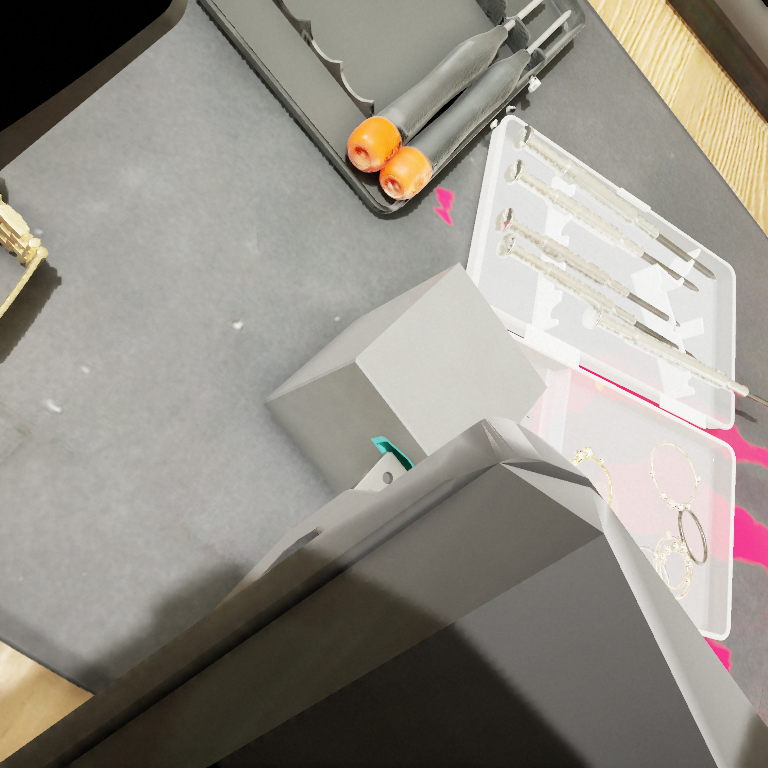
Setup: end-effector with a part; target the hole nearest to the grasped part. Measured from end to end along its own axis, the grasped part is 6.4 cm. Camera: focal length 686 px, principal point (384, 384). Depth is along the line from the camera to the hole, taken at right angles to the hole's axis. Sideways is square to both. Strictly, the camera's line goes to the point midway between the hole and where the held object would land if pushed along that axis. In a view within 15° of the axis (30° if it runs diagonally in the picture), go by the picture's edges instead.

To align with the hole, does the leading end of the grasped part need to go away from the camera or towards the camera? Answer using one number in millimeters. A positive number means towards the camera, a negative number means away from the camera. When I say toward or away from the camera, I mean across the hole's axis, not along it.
-2.3
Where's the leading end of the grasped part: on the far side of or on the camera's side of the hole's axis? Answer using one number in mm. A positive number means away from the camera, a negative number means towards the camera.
-2.3
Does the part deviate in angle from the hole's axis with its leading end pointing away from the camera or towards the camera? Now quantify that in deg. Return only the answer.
0°
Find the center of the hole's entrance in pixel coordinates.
(400, 463)
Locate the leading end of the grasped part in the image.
(399, 462)
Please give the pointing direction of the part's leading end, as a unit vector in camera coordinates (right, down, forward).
[0.59, -0.60, 0.54]
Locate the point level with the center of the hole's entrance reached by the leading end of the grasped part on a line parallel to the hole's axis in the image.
(403, 457)
